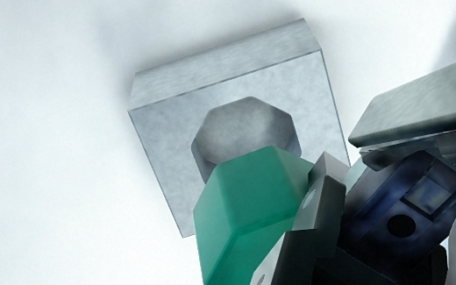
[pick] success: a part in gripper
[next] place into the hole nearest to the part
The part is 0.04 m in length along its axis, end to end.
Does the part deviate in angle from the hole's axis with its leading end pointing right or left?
Left
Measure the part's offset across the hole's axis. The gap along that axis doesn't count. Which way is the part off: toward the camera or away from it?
Toward the camera, 13.1 mm.
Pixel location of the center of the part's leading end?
x=264, y=213
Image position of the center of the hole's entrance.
x=247, y=150
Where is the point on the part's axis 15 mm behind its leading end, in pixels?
x=274, y=237
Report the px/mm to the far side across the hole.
2.4
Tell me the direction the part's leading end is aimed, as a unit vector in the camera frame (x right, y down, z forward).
[-0.17, -0.48, 0.86]
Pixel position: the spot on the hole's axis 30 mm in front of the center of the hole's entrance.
x=253, y=185
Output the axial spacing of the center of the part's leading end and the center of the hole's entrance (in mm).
73.7 mm
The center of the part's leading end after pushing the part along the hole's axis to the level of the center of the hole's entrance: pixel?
x=246, y=117
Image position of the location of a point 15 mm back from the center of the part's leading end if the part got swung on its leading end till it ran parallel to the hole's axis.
x=270, y=240
